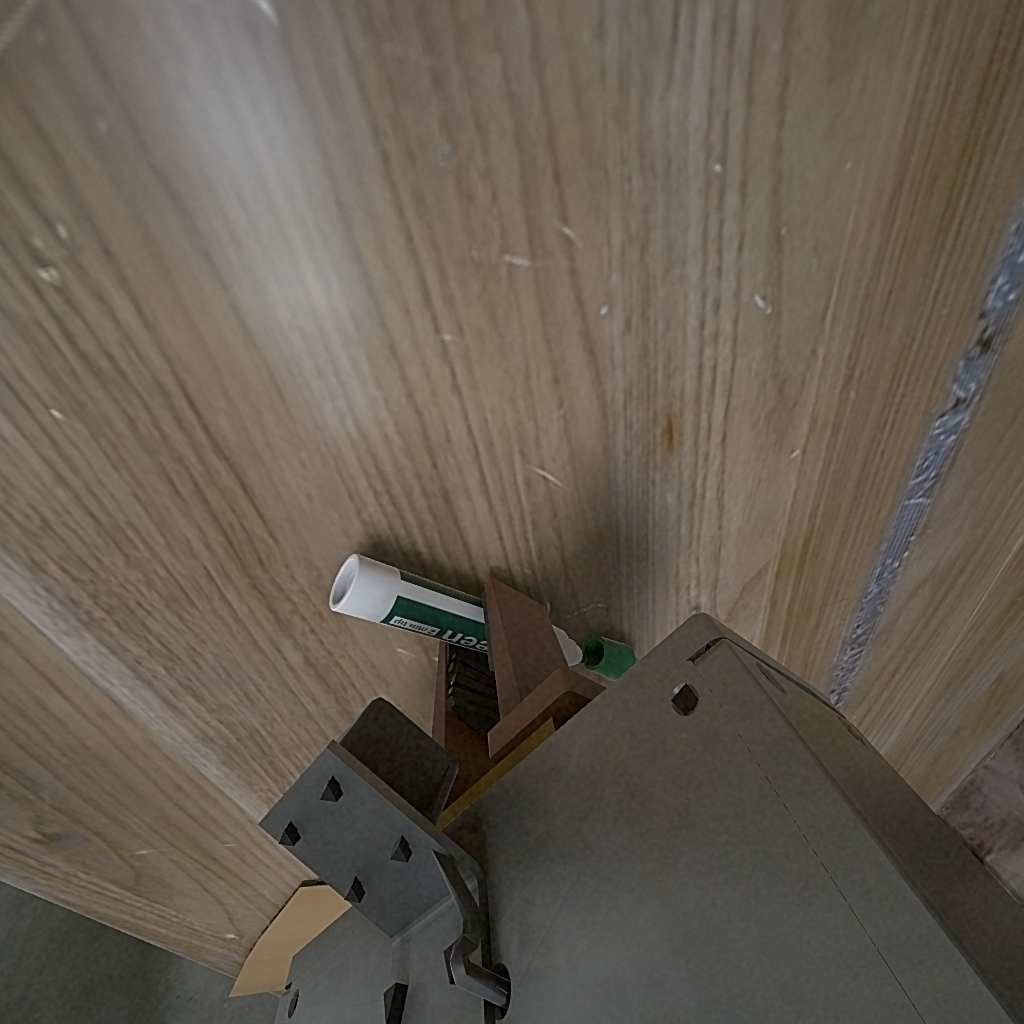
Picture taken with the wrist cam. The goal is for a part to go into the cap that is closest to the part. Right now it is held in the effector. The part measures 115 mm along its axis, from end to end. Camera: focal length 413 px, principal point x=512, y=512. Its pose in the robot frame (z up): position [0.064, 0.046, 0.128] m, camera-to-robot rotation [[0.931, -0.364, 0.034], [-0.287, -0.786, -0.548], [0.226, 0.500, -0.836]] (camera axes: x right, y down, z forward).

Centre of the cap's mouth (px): x=593, y=652
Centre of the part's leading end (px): x=586, y=659
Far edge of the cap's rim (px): x=584, y=649
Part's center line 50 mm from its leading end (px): x=504, y=632
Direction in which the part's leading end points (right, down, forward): [0.74, 0.40, 0.55]
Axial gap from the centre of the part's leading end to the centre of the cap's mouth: 4 mm
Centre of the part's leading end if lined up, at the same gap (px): x=586, y=650
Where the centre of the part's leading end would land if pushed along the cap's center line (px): x=593, y=661
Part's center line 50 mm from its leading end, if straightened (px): x=497, y=627
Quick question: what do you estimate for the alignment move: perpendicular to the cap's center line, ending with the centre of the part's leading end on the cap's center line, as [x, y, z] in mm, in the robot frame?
[1.7, 1.2, -3.4]
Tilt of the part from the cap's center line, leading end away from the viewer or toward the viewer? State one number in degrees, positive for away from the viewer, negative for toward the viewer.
6
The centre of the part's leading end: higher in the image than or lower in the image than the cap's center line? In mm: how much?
Lower, 4 mm
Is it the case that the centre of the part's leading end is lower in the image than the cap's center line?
Yes
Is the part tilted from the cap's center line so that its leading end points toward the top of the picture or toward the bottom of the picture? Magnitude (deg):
Up, 1°
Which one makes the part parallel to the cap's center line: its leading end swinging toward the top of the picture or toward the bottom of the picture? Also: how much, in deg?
Down, 1°
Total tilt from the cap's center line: 6°
